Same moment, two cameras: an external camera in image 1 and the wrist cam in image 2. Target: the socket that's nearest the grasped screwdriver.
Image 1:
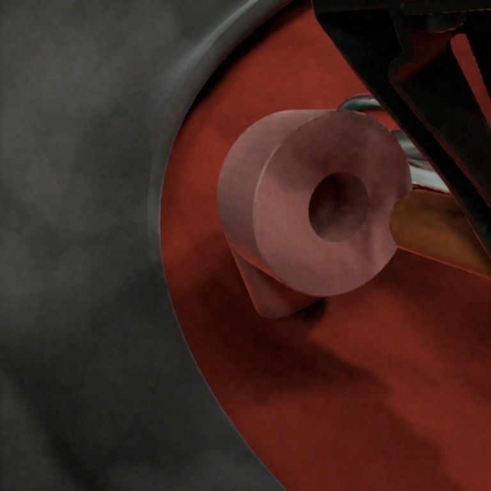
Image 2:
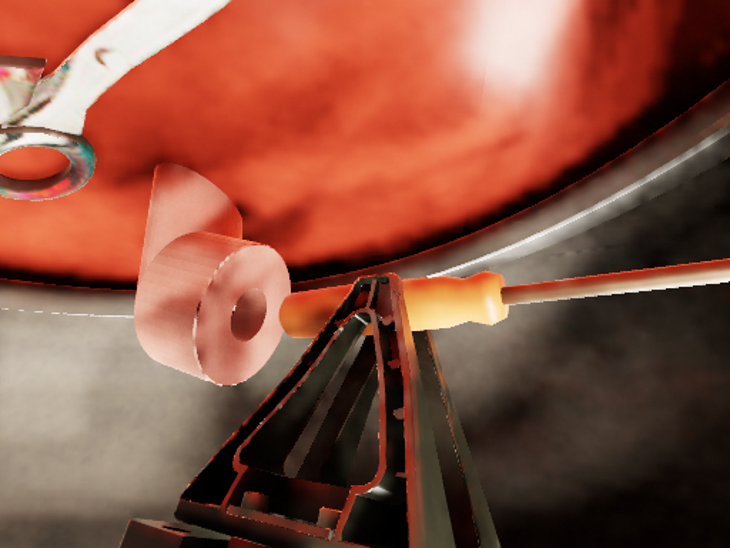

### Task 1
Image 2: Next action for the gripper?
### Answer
Swing the grasped screwdriver's rear end 16° toward the bottom of the picture and 11° to the far side, pivoting on its leading end. Shift the grasped screwdriver 3.3 mm toward the bottom of the picture and 4.6 mm to the far side. Then slide it straight in.
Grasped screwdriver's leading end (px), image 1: [397, 215]
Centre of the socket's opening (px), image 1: [339, 207]
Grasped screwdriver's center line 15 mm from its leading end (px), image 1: [450, 230]
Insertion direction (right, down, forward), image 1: [-0.40, -0.23, 0.88]
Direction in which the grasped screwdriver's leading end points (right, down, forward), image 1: [-0.67, -0.28, 0.68]
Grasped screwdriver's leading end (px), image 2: [286, 316]
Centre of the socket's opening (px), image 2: [249, 315]
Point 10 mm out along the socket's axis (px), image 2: [270, 321]
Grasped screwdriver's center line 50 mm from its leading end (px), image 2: [413, 303]
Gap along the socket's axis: 18.6 mm
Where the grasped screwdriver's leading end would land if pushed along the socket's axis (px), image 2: [245, 304]
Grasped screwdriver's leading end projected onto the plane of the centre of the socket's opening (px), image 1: [355, 204]

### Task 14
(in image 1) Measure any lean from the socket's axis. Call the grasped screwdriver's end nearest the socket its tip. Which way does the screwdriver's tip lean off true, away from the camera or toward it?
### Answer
Toward

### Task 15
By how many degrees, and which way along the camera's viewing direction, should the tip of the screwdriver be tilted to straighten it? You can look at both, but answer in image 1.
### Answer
20° away from the camera

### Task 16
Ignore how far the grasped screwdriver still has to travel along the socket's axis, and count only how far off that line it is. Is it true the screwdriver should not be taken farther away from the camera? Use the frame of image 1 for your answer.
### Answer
Yes

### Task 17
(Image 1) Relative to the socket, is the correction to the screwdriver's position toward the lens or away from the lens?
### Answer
Toward the lens

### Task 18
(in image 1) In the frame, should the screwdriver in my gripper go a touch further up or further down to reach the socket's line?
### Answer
down
